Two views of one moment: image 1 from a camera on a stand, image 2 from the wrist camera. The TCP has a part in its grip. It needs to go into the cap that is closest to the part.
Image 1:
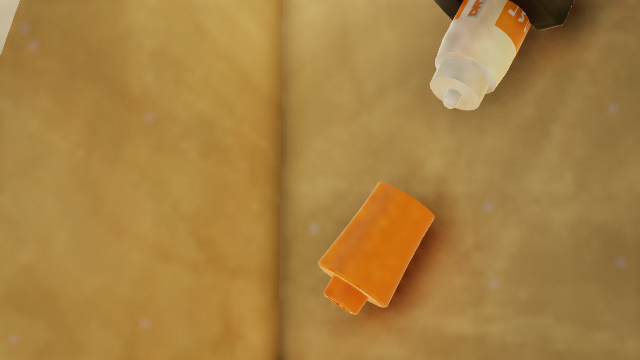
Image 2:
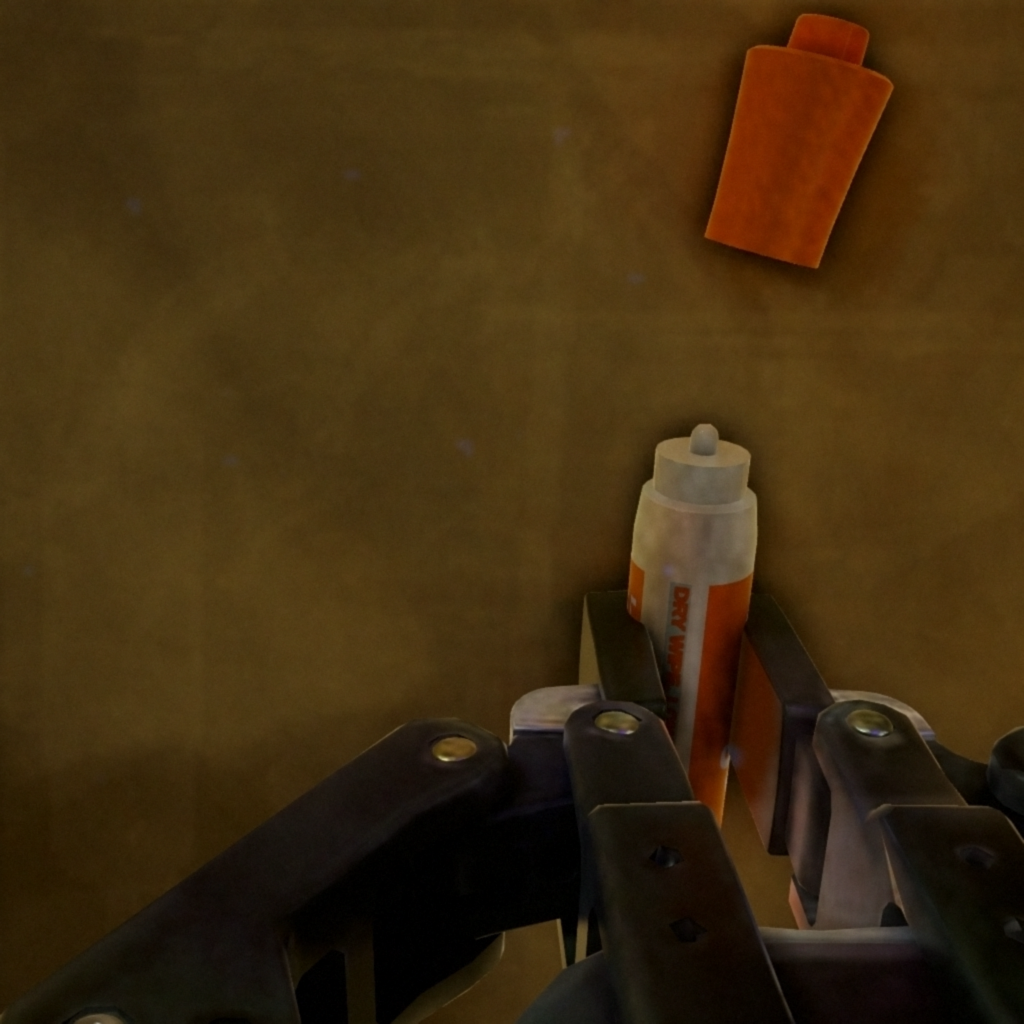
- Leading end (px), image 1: (447, 106)
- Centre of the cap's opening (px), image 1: (406, 200)
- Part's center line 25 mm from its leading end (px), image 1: (490, 25)
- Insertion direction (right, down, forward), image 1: [-0.55, 0.82, -0.15]
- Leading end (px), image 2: (706, 424)
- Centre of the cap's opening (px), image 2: (760, 252)
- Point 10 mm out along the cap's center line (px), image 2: (737, 325)
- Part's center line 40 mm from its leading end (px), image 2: (678, 682)
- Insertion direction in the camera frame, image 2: [0.25, -0.92, -0.31]
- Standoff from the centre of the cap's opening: 23.1 mm
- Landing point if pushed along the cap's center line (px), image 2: (761, 254)
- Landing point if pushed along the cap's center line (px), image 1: (394, 188)
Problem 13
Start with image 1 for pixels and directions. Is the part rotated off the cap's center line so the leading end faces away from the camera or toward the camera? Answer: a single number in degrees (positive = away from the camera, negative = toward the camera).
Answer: -12.1
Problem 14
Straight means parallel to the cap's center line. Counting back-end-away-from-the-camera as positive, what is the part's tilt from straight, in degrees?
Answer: 12.1 degrees
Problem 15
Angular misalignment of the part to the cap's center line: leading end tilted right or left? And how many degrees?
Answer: Right, 4.7°
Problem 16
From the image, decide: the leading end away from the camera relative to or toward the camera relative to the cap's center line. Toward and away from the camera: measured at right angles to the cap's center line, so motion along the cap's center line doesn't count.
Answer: Toward
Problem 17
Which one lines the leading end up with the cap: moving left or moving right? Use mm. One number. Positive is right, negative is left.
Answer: +3.7
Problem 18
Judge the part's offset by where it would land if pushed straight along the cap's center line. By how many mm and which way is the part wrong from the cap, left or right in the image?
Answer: 3.7 mm left
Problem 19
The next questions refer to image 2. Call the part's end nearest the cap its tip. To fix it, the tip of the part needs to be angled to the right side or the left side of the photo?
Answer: It needs to be angled to the right side.
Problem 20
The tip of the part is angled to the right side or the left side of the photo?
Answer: It is angled to the left side.
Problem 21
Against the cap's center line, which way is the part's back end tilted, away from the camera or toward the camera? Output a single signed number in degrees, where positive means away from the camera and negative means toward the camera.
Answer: +6.3
